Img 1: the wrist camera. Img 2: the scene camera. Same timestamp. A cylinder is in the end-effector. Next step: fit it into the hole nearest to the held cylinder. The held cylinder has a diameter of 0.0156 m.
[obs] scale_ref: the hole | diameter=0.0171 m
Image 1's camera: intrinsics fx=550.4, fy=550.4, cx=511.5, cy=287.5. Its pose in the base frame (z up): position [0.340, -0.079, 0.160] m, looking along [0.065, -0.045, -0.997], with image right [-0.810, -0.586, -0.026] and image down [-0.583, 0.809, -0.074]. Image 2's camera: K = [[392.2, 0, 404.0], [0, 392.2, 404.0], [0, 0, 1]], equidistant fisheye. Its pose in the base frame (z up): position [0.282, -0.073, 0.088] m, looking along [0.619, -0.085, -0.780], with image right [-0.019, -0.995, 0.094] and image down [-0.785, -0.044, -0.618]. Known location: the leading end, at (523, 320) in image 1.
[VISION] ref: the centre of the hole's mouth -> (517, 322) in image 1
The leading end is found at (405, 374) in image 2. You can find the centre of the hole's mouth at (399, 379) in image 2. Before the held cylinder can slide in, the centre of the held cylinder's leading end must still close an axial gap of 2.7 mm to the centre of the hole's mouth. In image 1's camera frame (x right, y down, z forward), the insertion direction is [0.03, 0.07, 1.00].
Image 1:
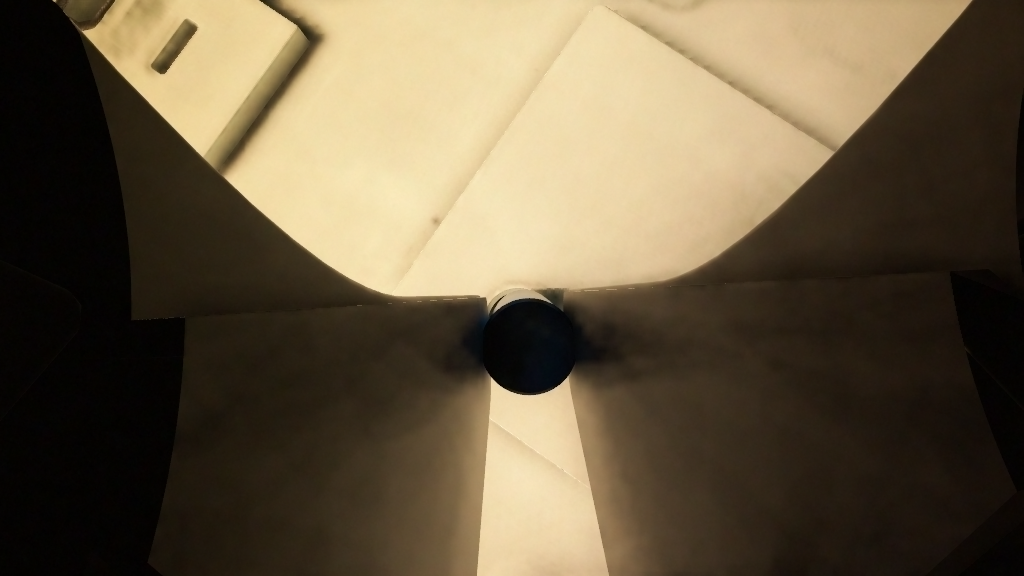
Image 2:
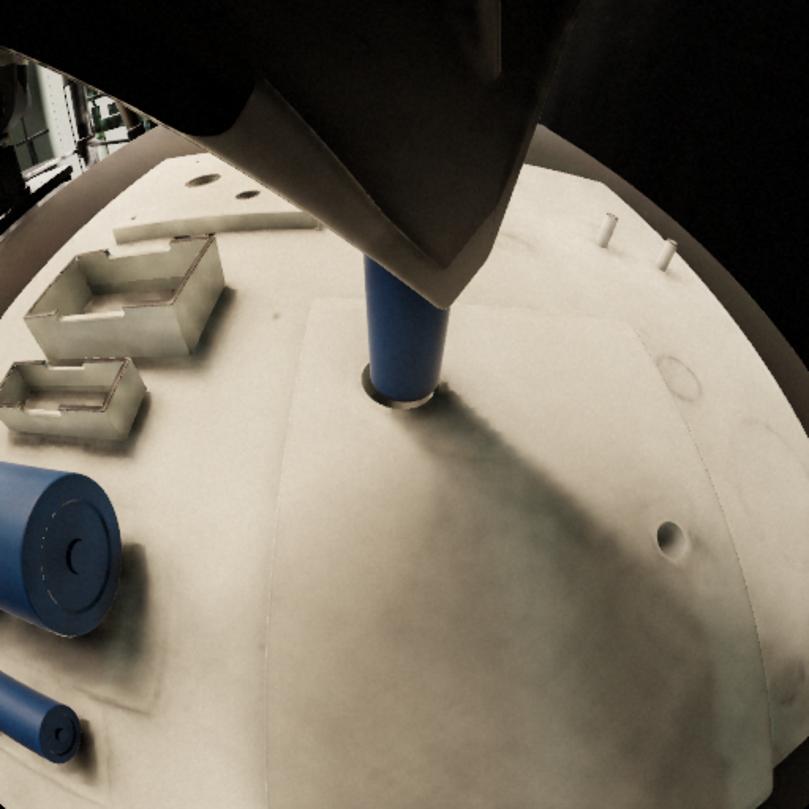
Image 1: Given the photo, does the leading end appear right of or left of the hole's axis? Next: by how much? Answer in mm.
right, 1.5 mm

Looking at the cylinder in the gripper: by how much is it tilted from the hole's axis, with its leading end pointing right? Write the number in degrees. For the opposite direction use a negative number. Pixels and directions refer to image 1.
-1

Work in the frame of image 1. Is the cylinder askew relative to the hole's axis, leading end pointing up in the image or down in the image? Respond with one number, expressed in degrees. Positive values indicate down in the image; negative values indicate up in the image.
-6

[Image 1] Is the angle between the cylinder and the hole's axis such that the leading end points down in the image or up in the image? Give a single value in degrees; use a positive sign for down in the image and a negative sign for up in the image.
-6

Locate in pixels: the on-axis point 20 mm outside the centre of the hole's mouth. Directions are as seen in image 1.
(516, 321)

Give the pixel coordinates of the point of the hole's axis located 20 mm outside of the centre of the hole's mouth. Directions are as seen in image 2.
(407, 311)

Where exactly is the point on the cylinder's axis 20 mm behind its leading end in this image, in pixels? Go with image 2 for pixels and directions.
(408, 308)

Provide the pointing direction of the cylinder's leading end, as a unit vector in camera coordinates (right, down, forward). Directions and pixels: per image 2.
[-0.03, 0.56, 0.83]

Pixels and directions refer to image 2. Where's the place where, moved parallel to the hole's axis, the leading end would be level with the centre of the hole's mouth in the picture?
(404, 382)

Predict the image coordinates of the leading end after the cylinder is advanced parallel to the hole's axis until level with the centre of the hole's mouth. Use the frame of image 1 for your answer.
(524, 321)
